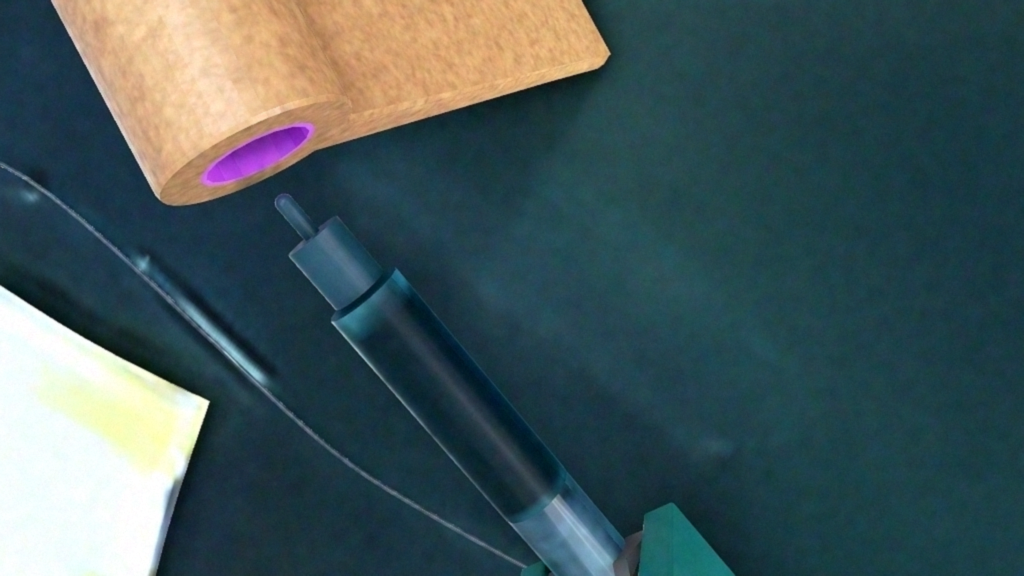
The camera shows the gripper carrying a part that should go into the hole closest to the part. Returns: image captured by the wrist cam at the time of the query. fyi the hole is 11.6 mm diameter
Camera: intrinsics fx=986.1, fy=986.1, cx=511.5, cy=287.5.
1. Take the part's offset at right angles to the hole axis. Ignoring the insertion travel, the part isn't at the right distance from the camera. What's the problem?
It's too far from the camera.

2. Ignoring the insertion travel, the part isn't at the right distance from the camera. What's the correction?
Bring it closer to the camera.

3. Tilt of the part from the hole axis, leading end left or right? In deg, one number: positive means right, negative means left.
-13

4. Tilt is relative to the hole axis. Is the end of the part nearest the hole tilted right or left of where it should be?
left

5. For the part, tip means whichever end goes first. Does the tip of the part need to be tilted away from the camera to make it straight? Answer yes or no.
yes

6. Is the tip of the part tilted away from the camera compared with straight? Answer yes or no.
no

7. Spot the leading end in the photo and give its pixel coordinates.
(278, 195)

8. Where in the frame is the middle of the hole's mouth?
(258, 154)

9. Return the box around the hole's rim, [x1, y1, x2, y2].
[206, 126, 309, 182]

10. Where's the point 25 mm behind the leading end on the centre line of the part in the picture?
(426, 367)

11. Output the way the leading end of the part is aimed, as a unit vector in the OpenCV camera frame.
[-0.61, -0.75, -0.26]

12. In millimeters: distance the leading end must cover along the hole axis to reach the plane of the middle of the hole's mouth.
4 mm

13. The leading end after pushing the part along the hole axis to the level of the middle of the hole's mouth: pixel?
(259, 160)
